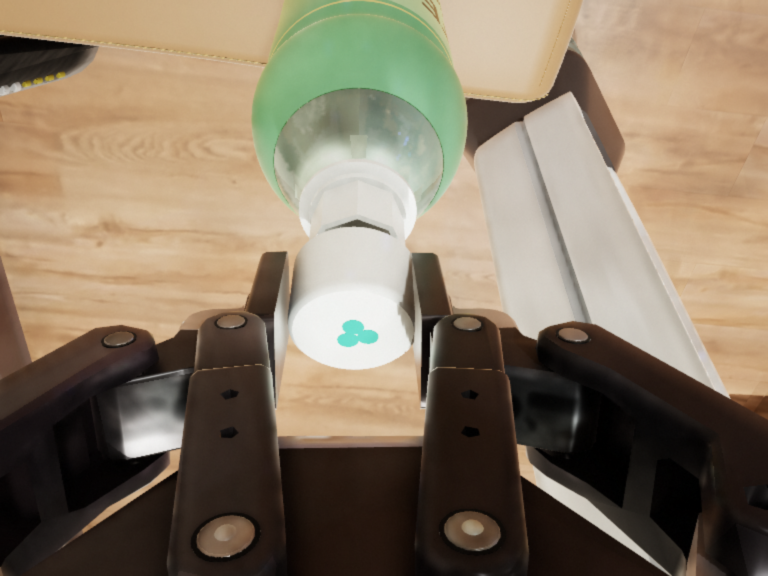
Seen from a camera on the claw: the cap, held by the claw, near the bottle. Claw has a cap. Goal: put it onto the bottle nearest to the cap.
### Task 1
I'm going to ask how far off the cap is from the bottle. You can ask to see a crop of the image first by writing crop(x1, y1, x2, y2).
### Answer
crop(230, 160, 460, 390)
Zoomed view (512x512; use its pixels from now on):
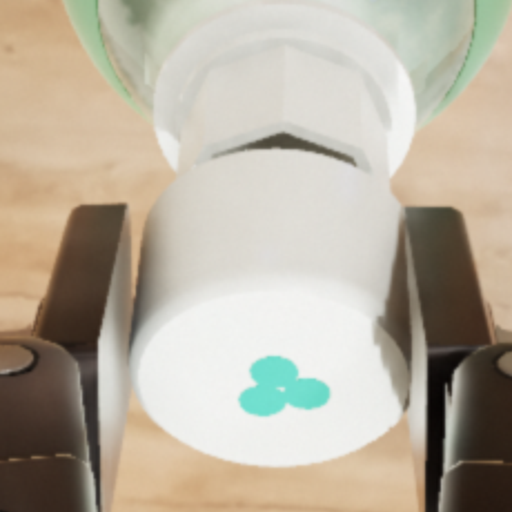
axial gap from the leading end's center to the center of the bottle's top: 7 mm
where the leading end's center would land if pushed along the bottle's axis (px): [280, 211]
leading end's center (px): [278, 251]
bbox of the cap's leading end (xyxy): [141, 149, 414, 342]
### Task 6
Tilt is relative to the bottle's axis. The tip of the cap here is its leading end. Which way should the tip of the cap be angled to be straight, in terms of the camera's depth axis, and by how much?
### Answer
Away from the camera, 6°
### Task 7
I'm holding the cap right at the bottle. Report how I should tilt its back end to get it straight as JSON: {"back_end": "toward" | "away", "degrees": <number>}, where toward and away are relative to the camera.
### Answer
{"back_end": "toward", "degrees": 6}
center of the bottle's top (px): [282, 211]
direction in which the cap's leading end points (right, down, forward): [0.00, -0.72, 0.69]
